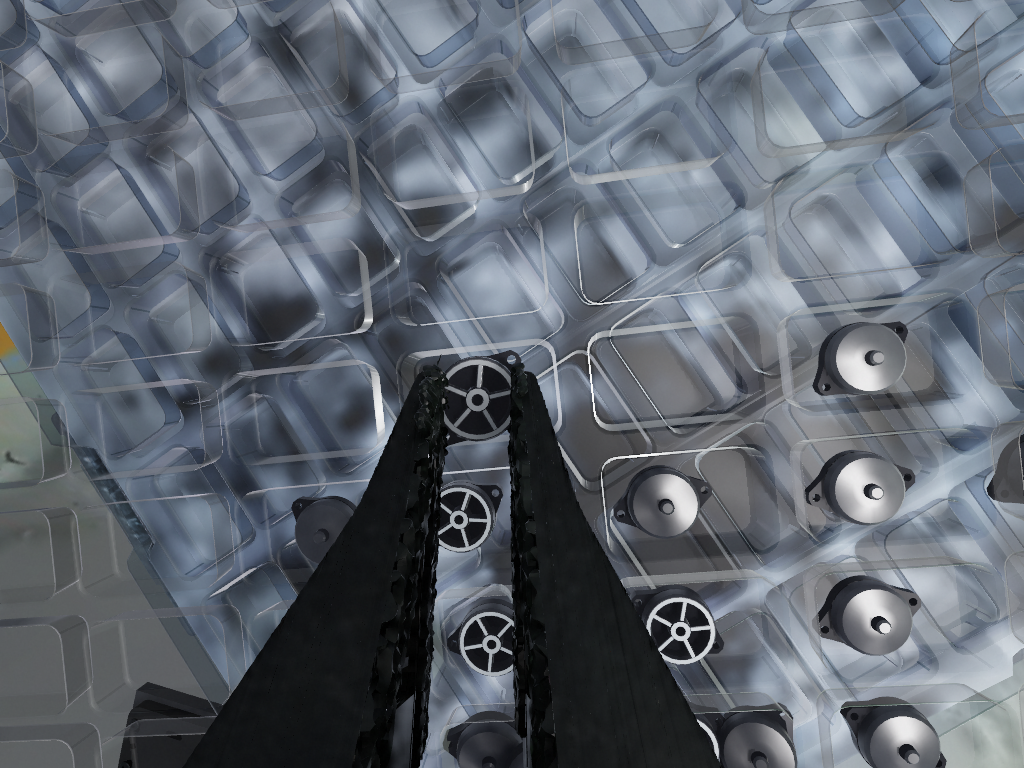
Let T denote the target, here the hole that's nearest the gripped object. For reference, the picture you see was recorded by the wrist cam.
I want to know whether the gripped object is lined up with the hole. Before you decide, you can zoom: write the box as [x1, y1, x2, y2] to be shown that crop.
[320, 190, 680, 550]
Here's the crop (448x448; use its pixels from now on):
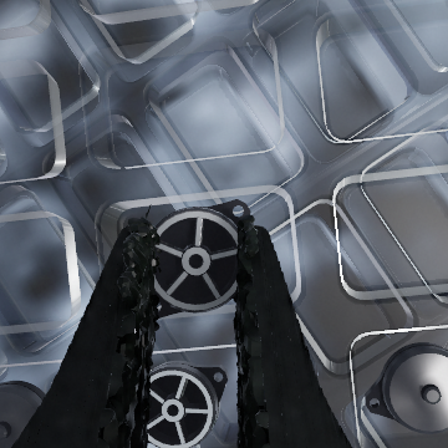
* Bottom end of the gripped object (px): (197, 257)
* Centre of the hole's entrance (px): (198, 254)
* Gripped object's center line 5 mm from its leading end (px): (196, 260)
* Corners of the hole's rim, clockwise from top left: (95, 202), (291, 180), (305, 307), (108, 326)
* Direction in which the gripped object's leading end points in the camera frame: [-0.03, -0.06, 1.00]
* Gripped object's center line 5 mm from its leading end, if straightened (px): (192, 258)
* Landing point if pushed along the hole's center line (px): (208, 255)
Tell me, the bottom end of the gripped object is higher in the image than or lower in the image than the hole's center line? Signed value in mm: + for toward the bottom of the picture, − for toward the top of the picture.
0.2
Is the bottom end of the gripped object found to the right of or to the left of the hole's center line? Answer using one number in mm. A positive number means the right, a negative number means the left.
2.1
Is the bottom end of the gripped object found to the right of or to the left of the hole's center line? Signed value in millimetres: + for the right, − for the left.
2.1
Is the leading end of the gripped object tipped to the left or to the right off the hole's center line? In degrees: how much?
Left, 7 degrees
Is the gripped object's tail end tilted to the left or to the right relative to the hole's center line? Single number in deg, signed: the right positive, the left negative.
7
